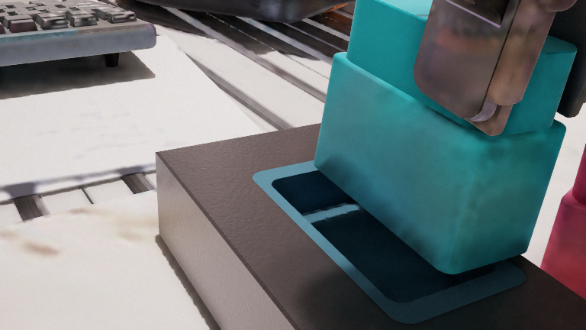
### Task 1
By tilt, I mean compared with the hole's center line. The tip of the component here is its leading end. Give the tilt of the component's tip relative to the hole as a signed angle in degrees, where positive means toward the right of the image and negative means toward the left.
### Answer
-4.0°
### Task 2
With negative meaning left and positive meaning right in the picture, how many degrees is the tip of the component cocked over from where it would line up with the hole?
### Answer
-4.0°
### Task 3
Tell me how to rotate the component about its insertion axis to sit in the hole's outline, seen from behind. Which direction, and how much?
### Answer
Clockwise, 1.6 degrees
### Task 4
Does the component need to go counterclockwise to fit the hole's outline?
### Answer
No
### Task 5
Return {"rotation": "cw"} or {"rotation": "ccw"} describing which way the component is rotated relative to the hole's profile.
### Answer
{"rotation": "ccw"}
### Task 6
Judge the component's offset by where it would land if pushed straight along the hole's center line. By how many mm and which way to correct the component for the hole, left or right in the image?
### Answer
10.1 mm left
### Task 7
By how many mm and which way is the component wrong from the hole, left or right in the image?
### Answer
10.1 mm right
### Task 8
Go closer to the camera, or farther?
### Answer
Closer.
